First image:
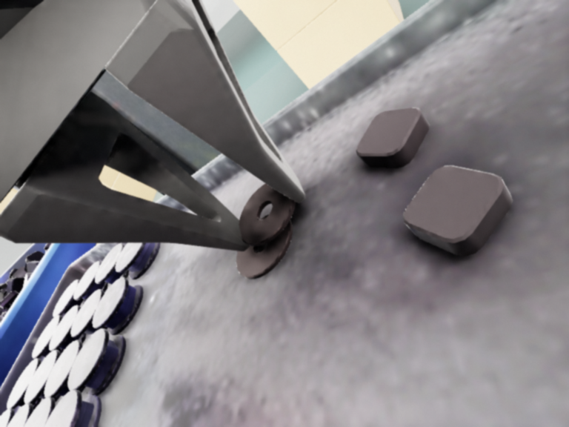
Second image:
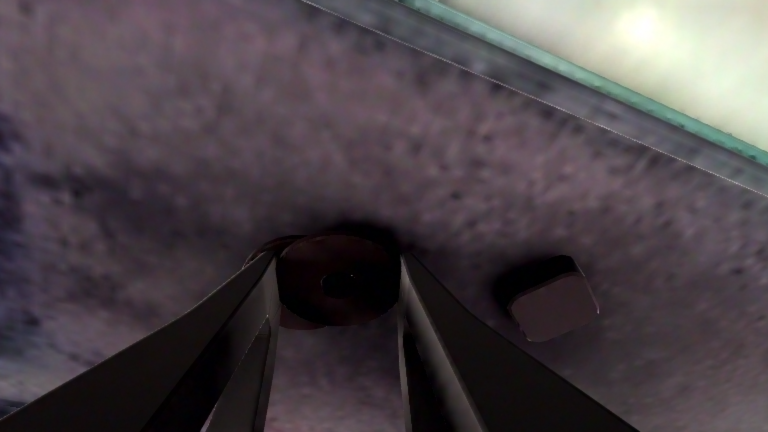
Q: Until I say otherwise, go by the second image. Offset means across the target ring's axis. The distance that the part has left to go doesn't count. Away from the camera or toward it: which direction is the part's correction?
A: Away from the camera.
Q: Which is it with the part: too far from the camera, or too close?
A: Too close to the camera, 7.8 mm.
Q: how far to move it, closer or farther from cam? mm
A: farther, 7.8 mm
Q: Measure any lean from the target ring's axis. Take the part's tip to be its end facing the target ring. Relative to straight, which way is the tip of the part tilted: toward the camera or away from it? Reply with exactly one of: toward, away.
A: toward
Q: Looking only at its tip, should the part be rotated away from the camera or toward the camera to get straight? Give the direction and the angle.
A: Away from the camera, 5°
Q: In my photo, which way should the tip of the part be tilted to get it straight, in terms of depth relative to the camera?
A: Away from the camera
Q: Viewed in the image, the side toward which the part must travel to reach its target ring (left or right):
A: Left
